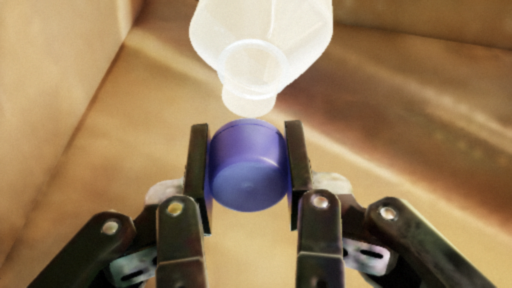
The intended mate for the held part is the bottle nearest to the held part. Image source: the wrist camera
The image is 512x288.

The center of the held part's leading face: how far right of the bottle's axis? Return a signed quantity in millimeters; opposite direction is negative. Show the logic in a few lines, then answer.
Leading end at (247, 146), bottle at (248, 97)
Gap along the axis ≈ 26.6 mm
Pushed straight on, it lands at (254, 101)
Its miss has a component of 6.7 px right
Scale that way ≈ 2.35 px/mm
Offset = 6.7 / 2.35 = 2.9 mm
So: 2.9
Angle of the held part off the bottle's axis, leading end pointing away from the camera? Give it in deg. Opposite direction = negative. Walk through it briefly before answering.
If it were straight, the held part would be seen about 48° from end-on
It's seen about 41° from end-on
Its tail end leans 48 - 41 = 7° toward the camera, so its leading end points away from the camera
So: 7
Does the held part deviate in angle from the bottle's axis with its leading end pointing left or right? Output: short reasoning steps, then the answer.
Leading end at (247, 146)
20 mm back along its center line: (248, 184)
If it were straight, that would be at (241, 188)
The difference has a component of 6.4 px right
At about 2.84 px/mm, that's 6.4 / 2.84 = 2.3 mm
Its tail end leans asin(2.3 / 20) = 7° that way, so its leading end points left
So: Left
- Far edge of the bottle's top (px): (245, 117)
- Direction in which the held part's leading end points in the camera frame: [-0.03, -0.65, 0.76]
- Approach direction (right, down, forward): [0.10, -0.72, 0.68]
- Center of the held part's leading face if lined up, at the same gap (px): (240, 143)
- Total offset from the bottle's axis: 3.2 mm
